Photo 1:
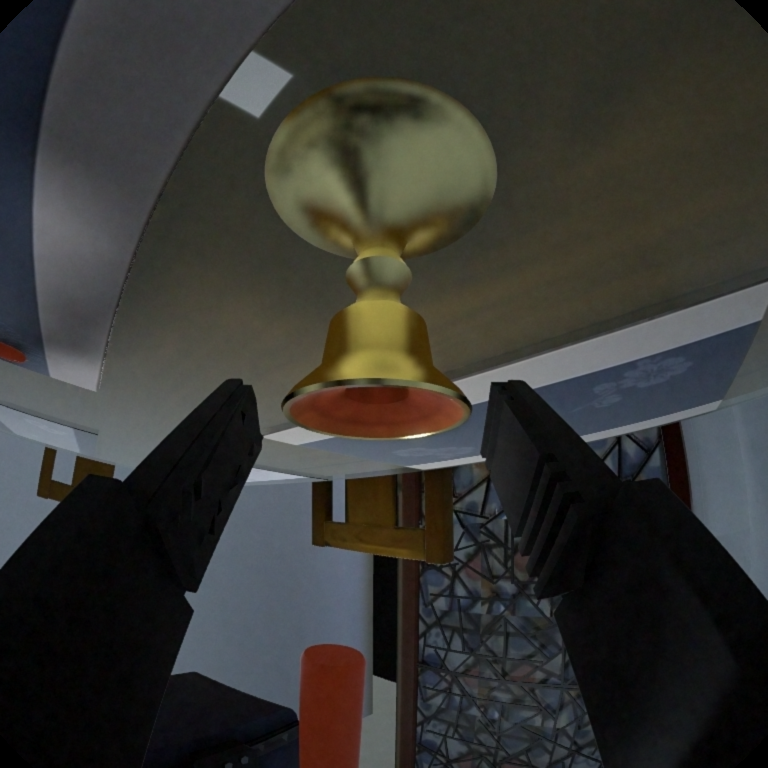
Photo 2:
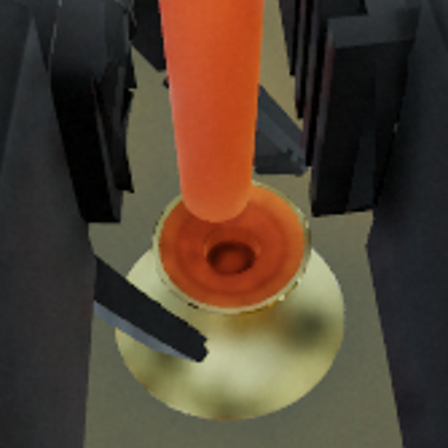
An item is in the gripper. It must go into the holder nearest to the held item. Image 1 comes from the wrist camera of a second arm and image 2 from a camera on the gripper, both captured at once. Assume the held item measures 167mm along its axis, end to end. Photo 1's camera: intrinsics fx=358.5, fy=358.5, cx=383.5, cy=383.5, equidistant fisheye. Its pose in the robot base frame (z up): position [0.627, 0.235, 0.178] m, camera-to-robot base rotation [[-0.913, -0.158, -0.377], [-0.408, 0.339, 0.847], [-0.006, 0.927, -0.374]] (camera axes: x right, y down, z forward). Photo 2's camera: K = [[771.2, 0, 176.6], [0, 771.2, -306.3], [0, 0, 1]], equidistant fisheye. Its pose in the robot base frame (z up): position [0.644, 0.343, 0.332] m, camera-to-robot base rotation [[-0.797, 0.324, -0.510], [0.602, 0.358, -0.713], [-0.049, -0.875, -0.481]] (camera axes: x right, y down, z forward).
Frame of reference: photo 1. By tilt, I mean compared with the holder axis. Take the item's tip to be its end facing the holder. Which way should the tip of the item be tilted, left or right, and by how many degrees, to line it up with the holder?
Left, 3.1 degrees
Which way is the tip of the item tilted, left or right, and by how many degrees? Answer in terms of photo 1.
Right, 3.1 degrees
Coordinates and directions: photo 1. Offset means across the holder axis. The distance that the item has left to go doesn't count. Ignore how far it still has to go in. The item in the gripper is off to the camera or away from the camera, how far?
Away from the camera, 1.0 mm.
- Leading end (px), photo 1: (333, 654)
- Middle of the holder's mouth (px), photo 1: (376, 419)
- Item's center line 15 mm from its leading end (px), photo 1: (330, 719)
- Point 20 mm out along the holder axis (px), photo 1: (375, 529)
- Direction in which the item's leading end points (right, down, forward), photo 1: [0.06, -0.94, 0.34]
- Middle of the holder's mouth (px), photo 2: (231, 243)
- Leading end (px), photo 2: (216, 193)
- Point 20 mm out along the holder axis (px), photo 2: (232, 210)
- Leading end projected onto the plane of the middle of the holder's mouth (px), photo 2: (218, 269)
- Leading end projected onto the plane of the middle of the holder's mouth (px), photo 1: (338, 419)
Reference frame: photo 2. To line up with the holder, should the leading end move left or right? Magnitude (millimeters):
2.9 mm right
